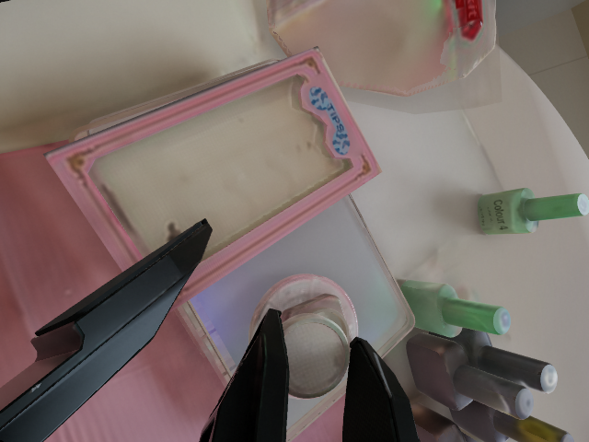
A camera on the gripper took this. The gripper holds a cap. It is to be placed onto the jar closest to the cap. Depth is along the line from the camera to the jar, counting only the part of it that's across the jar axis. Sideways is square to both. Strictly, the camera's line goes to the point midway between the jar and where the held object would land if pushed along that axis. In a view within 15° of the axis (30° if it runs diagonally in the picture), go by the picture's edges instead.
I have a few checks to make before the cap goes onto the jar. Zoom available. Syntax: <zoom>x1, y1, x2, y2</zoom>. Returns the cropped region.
<zoom>200, 192, 450, 442</zoom>
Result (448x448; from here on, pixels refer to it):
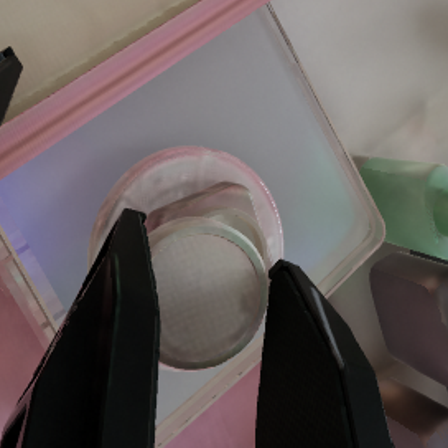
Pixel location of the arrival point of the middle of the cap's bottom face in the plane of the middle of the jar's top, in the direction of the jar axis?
x=158, y=267
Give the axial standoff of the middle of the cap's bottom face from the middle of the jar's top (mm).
18 mm
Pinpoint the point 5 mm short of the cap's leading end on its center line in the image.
x=198, y=295
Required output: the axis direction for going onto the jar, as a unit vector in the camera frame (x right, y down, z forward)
[-0.40, 0.08, 0.91]
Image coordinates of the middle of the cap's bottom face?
x=190, y=287
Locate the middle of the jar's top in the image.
x=224, y=257
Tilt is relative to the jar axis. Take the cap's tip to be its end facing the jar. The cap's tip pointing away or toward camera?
away
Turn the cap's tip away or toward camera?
toward
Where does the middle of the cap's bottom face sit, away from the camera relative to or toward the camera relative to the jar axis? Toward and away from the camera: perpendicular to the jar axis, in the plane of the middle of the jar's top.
toward
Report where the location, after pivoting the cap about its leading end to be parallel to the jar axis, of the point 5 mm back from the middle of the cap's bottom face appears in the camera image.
x=201, y=294
